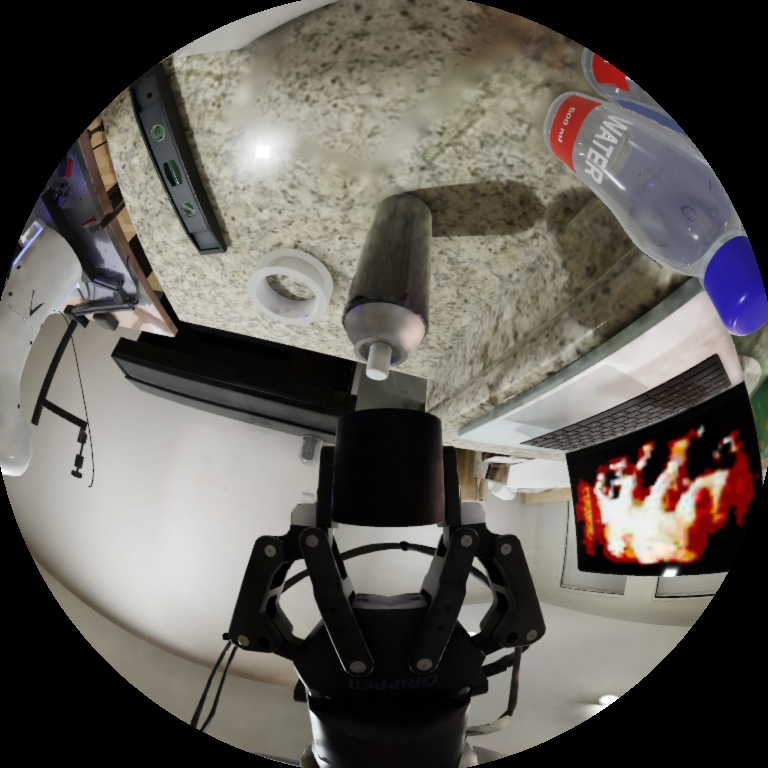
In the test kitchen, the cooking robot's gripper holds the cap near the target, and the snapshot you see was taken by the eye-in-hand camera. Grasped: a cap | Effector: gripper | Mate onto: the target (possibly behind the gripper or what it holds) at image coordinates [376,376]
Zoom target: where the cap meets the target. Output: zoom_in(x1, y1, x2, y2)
zoom_in(290, 340, 460, 510)
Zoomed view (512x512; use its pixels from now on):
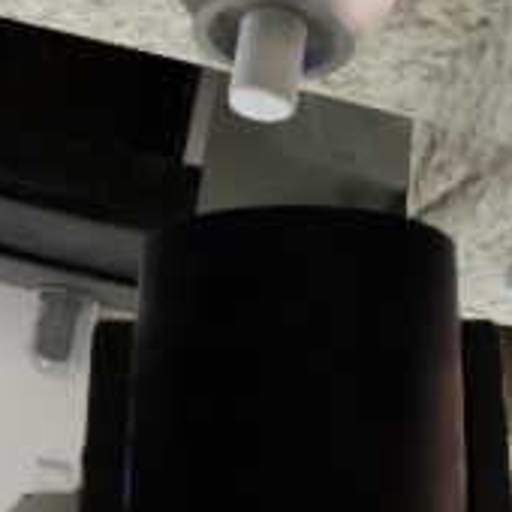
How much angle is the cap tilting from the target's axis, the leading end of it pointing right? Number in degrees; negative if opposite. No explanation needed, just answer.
-6
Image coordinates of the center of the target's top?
(261, 108)
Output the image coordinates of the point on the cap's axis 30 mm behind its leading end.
(296, 441)
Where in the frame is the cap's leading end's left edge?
(141, 250)
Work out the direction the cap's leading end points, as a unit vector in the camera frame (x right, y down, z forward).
[0.02, -0.91, 0.42]
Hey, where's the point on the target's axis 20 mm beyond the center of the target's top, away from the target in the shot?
(244, 216)
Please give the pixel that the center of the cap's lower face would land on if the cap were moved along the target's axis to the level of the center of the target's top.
(315, 118)
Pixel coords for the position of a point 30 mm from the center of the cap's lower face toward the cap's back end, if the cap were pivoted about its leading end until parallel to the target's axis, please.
(274, 439)
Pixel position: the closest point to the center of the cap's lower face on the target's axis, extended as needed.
(239, 246)
